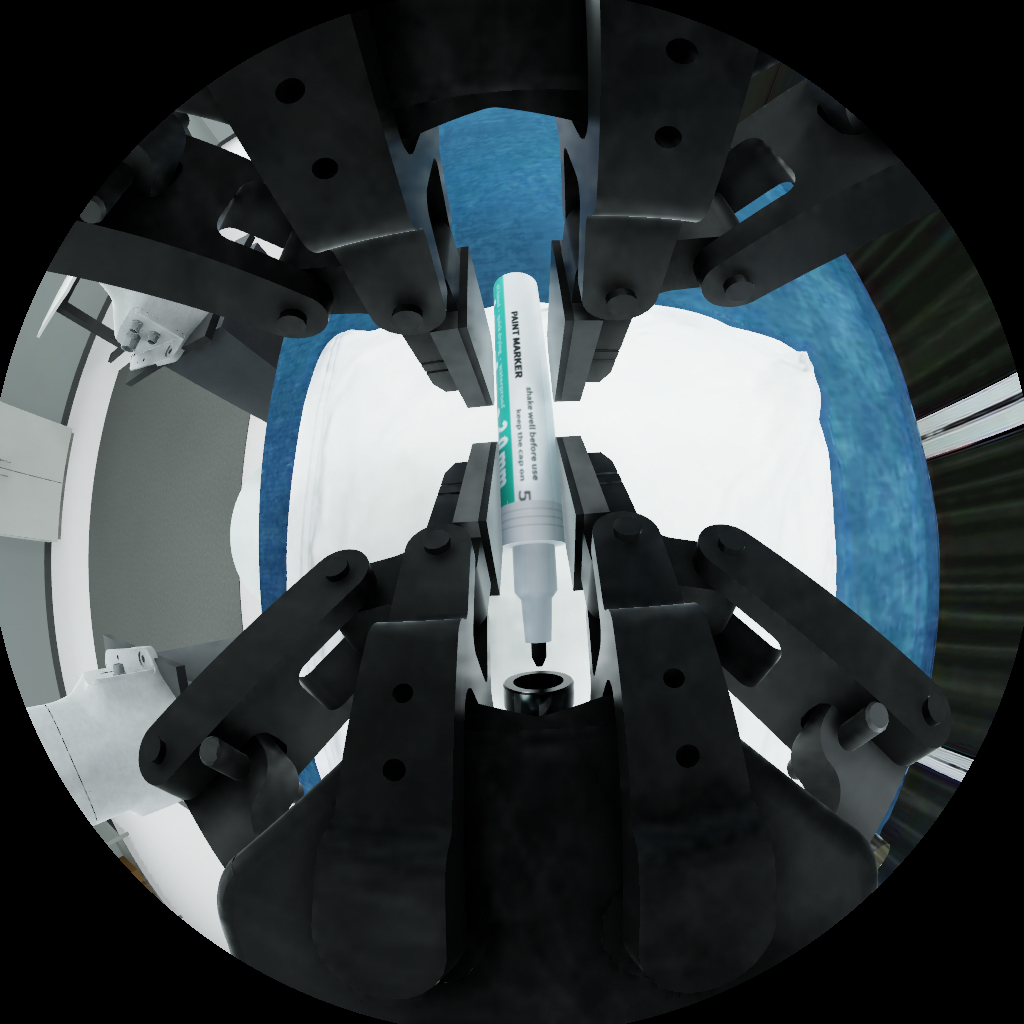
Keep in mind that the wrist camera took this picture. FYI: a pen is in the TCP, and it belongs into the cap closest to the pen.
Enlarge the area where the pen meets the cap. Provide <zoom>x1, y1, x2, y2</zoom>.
<zoom>490, 570, 630, 710</zoom>
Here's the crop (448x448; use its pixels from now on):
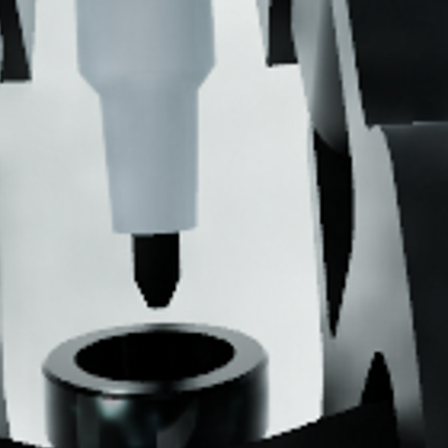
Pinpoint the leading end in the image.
[158, 308]
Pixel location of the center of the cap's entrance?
[154, 355]
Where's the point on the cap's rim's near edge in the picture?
[155, 382]
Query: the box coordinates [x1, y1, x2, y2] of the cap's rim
[74, 330, 234, 382]
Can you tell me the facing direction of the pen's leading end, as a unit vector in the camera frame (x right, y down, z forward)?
[0.05, 0.97, -0.24]
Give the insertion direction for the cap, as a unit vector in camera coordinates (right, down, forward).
[0.05, 0.99, -0.13]
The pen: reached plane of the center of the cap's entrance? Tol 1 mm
yes
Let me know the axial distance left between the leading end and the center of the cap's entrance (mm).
1 mm
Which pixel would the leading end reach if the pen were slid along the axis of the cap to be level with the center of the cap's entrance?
[159, 315]
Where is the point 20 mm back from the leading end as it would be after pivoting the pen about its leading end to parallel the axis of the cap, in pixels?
[147, 64]
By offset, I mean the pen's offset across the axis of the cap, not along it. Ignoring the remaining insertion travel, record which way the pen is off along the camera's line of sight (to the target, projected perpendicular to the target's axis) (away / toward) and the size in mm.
Away, 10 mm
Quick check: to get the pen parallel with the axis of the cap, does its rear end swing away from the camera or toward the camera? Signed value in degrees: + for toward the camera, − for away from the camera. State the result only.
6
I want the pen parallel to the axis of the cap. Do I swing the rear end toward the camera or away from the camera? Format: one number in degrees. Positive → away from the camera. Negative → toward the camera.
-6
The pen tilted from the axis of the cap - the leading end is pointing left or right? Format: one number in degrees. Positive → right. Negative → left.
0
